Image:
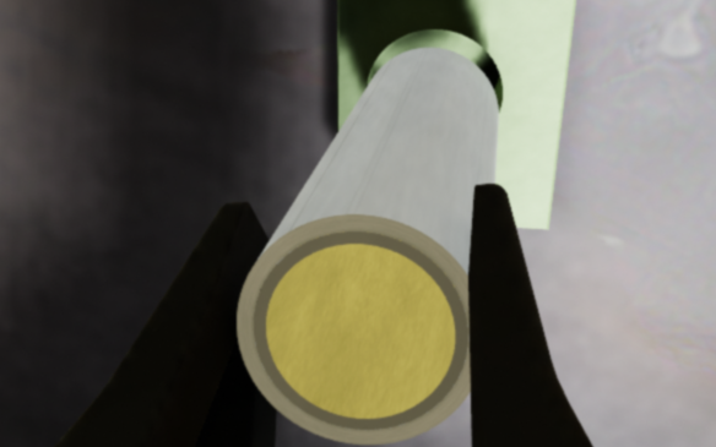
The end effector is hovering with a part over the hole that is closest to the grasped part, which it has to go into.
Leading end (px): (430, 115)
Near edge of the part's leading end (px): (436, 47)
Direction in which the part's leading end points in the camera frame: [0.12, -0.30, 0.95]
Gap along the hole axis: 11 mm
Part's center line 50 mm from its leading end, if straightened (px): (419, 237)
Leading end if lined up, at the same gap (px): (432, 114)
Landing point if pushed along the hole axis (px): (431, 94)
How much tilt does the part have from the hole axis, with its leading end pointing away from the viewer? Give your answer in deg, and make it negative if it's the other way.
+11
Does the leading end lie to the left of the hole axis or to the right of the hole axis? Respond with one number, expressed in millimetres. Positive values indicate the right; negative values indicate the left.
-1
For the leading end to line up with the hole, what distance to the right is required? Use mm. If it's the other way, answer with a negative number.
+1
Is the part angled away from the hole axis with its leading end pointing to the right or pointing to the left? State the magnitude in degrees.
Right, 3°
